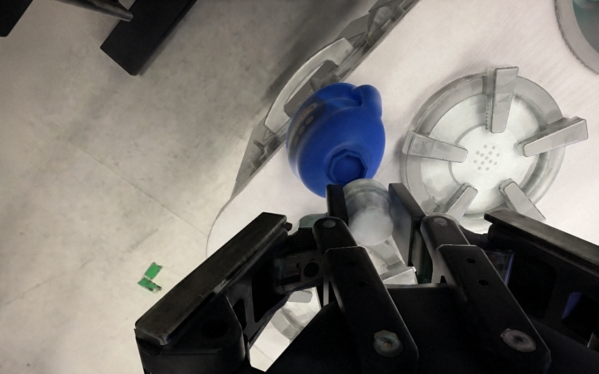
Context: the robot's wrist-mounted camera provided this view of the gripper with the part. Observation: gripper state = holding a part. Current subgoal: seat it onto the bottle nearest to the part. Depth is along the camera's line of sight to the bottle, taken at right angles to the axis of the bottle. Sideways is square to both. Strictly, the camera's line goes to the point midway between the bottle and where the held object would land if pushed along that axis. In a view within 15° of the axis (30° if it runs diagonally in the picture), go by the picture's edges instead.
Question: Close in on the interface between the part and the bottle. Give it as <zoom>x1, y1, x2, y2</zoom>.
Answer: <zoom>290, 130, 420, 260</zoom>
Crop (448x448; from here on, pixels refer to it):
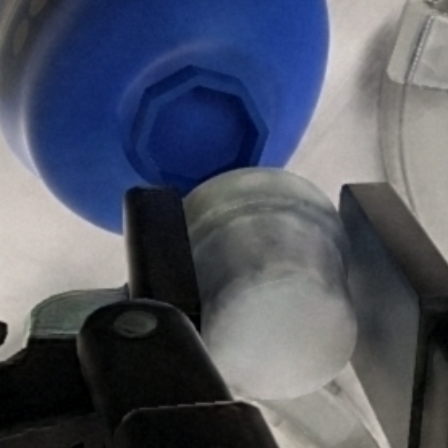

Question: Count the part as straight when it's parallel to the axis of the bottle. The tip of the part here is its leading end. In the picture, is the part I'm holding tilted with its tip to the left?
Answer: No

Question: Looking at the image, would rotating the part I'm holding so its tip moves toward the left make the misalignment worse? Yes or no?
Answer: No

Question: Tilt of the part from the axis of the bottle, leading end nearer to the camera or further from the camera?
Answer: nearer

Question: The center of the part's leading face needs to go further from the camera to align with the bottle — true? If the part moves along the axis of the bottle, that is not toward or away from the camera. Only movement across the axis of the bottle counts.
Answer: no
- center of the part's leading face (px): (251, 243)
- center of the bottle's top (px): (202, 141)
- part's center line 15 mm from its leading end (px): (269, 302)
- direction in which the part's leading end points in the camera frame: [0.00, -0.47, 0.88]
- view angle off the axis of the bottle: 20 deg
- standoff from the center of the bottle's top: 14.4 mm
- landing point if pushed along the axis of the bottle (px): (230, 207)
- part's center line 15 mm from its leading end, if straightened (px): (277, 287)
